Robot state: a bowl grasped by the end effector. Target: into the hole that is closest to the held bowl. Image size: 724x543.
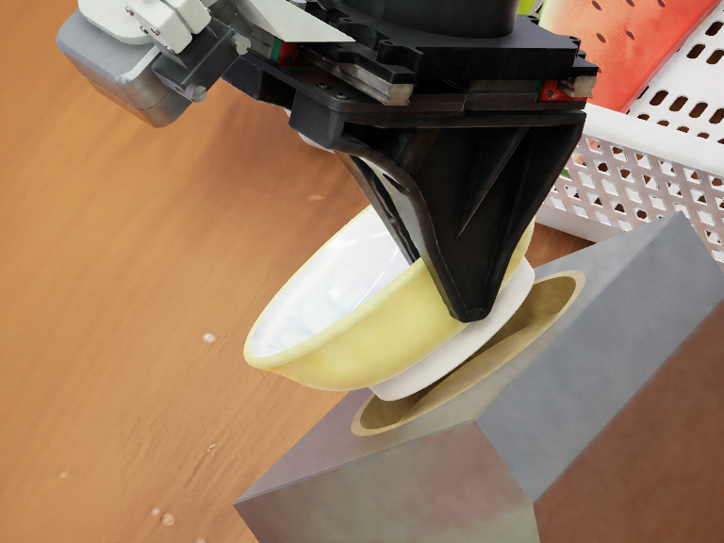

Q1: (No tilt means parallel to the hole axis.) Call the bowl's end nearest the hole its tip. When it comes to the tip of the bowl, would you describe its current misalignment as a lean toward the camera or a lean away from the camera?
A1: Away
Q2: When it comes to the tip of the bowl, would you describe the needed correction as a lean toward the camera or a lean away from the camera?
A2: Toward
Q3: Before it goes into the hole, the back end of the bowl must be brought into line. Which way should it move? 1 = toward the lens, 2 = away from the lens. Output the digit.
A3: 2
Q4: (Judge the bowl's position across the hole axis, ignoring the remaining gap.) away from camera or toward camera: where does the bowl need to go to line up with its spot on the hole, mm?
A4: away from camera, 4.3 mm
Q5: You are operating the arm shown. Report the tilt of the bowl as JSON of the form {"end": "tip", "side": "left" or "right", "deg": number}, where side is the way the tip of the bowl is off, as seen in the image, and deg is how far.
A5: {"end": "tip", "side": "right", "deg": 6}
